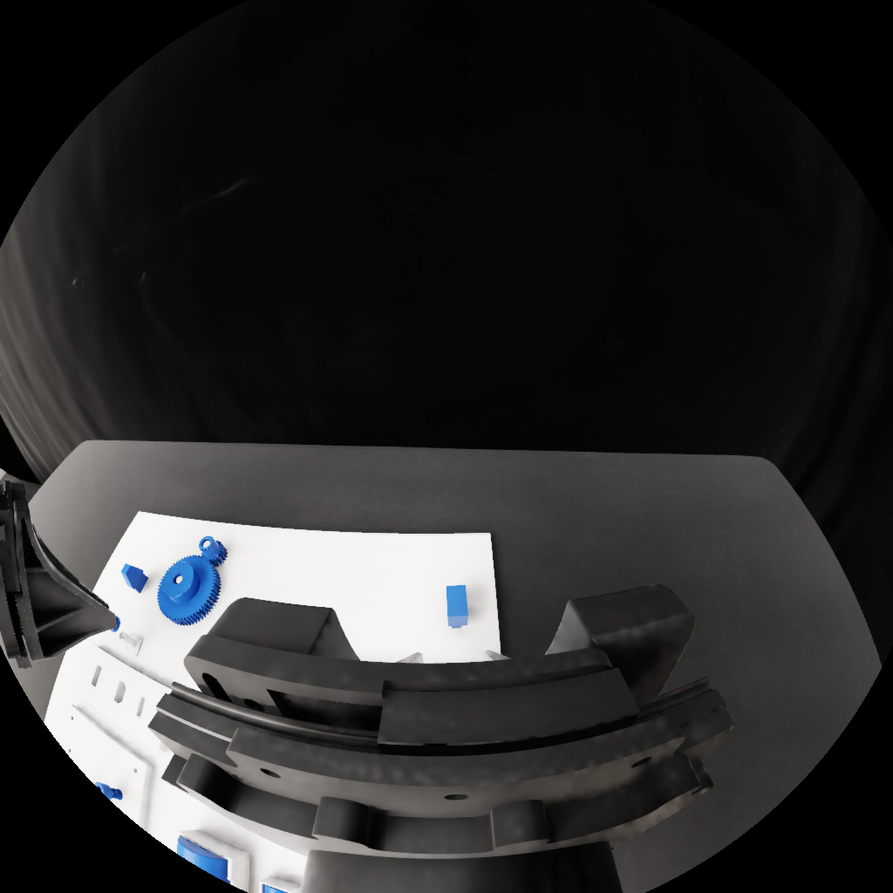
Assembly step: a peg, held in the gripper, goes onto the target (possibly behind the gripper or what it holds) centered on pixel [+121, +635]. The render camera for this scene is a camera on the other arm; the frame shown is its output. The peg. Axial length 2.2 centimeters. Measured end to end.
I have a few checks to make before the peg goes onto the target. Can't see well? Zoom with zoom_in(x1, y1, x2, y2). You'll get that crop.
zoom_in(60, 580, 160, 680)
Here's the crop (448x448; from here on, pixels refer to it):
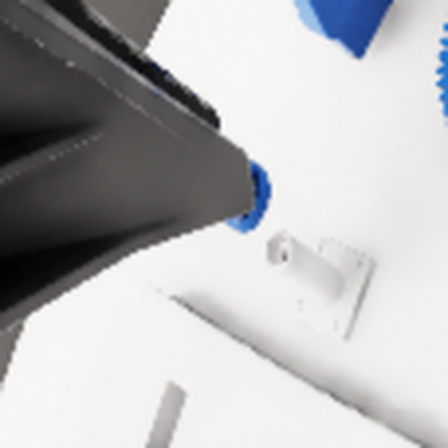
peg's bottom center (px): (249, 199)
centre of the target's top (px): (277, 249)
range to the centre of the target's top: 32.2 cm
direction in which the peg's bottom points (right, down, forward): [0.05, 0.73, 0.68]
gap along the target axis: 5.0 mm
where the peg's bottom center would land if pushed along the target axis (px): (267, 212)
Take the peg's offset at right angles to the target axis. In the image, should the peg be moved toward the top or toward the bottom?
Bottom
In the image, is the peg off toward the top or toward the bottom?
Top
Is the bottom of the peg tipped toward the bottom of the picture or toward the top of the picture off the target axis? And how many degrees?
up, 5°
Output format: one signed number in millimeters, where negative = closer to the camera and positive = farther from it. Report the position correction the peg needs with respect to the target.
-7.6
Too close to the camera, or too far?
Too far.
